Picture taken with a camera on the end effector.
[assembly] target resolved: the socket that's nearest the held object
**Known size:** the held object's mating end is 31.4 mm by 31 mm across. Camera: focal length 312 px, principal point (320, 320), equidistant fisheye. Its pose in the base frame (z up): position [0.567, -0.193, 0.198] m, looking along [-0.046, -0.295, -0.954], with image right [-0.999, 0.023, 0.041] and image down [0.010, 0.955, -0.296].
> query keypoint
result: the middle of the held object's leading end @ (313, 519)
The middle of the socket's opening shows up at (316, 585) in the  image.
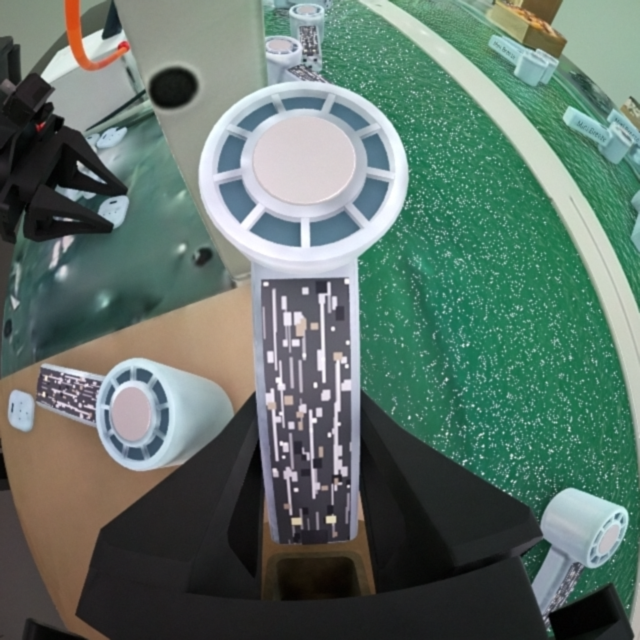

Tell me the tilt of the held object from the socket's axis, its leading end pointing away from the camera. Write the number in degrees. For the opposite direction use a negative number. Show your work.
Leading end at (313, 519)
50 mm back along its center line: (307, 401)
If it were straight, that would be at (310, 401)
The difference has a component of 0.6 px away from the camera
At about 0.92 px/mm, that's 0.6 / 0.92 = 0.7 mm
Its rear end leans asin(0.7 / 50) = 1° that way, so its leading end points toward the camera
So: -1
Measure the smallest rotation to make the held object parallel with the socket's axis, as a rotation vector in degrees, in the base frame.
[-1, 0, -1]
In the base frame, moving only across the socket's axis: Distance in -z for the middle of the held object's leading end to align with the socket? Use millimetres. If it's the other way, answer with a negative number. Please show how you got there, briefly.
Move right ≈ 0.7 mm, along [-1.00, 0.01, 0.02]
Move away from the camera ≈ -12.1 mm, along [-0.02, -0.35, -0.94]
z: 0.7 × 0.02 + -12.1 × -0.94 = 11.4 mm
So: -11.4
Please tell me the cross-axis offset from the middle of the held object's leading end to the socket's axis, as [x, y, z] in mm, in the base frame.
[-0.5, 4.2, 11.4]
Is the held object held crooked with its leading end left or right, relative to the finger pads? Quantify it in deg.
0 degrees
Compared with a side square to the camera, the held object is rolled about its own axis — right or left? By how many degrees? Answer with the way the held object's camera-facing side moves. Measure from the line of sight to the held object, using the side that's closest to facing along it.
1 degree right
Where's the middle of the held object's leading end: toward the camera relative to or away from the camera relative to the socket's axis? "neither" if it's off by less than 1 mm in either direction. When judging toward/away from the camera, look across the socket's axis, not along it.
Away
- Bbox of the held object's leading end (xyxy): [270, 495, 359, 545]
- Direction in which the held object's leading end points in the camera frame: [0.03, 1.00, 0.04]
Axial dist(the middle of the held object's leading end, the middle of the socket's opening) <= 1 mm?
No
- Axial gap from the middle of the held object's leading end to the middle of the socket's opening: 28.4 mm
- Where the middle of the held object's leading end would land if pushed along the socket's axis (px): (314, 565)
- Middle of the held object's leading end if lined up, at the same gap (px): (315, 539)
